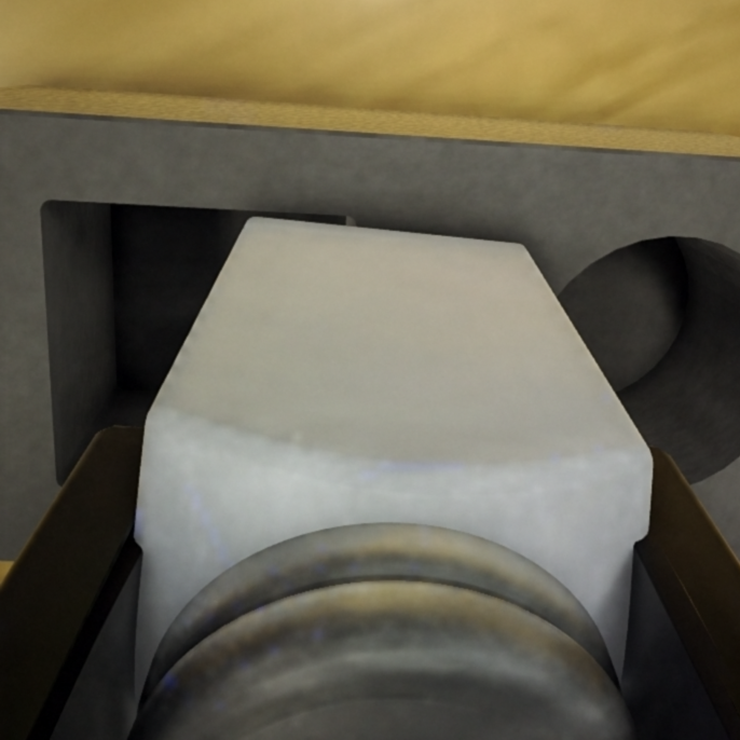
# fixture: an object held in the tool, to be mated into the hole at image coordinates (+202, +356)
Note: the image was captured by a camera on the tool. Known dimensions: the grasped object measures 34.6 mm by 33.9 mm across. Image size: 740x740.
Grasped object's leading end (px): (374, 359)
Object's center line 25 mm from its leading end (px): (376, 460)
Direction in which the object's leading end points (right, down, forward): [-0.05, -0.37, 0.93]
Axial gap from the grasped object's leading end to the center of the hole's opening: 0.3 cm
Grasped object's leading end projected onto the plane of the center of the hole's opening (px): (373, 352)
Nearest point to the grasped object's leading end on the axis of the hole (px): (199, 363)
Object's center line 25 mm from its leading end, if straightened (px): (389, 444)
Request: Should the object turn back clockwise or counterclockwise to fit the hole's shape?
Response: counterclockwise
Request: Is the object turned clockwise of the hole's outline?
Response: Yes.
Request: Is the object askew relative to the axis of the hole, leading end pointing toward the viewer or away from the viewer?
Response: Toward
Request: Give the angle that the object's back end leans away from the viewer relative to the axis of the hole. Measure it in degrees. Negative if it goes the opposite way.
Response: 4
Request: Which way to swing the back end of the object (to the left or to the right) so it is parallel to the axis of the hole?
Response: Right
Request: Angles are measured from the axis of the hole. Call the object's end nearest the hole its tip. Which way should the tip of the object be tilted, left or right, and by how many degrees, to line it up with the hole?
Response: Left, 2 degrees
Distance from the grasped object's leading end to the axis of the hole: 2.2 cm
